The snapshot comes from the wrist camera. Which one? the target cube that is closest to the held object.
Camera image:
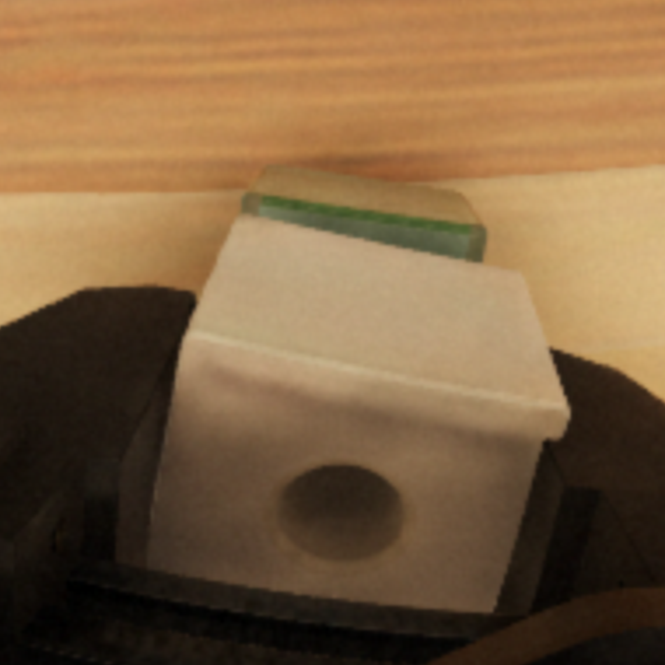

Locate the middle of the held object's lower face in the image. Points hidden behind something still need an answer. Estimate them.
(351, 363)

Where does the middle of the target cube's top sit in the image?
(347, 330)

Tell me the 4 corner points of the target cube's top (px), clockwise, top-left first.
(243, 191), (490, 227), (446, 457), (211, 423)

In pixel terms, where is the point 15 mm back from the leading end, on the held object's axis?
(345, 438)

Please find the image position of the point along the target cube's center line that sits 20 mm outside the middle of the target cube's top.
(345, 389)

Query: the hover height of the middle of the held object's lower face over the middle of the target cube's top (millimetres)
11

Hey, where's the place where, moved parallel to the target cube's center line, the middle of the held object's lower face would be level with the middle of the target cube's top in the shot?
(351, 331)

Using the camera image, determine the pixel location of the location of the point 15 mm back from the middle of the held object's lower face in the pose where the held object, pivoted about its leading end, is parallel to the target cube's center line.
(349, 415)

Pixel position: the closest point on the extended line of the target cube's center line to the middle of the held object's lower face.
(346, 362)

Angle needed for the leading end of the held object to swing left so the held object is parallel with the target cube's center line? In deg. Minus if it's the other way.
1

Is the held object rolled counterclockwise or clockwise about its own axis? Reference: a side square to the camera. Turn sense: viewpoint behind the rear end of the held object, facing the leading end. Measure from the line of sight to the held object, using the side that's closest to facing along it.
Clockwise

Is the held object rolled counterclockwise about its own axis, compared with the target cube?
No

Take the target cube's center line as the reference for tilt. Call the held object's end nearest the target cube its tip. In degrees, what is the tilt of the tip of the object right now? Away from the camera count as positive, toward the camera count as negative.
-9°

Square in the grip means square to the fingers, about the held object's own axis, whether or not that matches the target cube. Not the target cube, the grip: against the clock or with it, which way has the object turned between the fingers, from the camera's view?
with

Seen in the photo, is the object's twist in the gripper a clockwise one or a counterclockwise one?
It's a clockwise twist.

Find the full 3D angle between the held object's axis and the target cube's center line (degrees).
9
